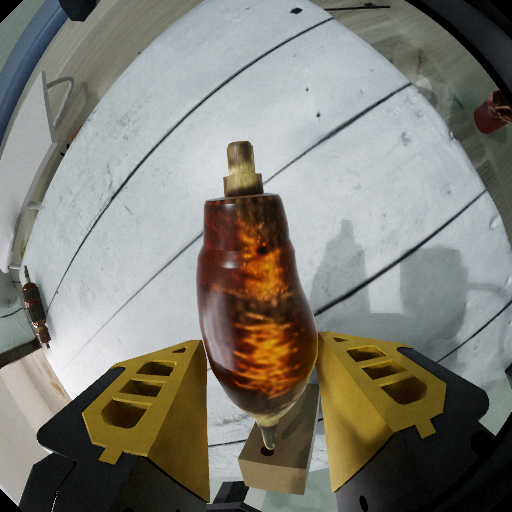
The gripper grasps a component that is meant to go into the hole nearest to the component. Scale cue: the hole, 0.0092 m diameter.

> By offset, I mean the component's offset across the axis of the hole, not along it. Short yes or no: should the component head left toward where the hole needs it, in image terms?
Yes

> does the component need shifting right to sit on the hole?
no

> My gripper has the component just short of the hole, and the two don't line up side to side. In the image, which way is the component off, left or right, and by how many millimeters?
Right, 1.9 mm

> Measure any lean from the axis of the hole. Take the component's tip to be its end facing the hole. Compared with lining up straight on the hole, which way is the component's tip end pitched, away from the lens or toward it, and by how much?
Away from the lens, 10°

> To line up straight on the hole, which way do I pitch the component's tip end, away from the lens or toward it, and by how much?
Toward the lens, 10°
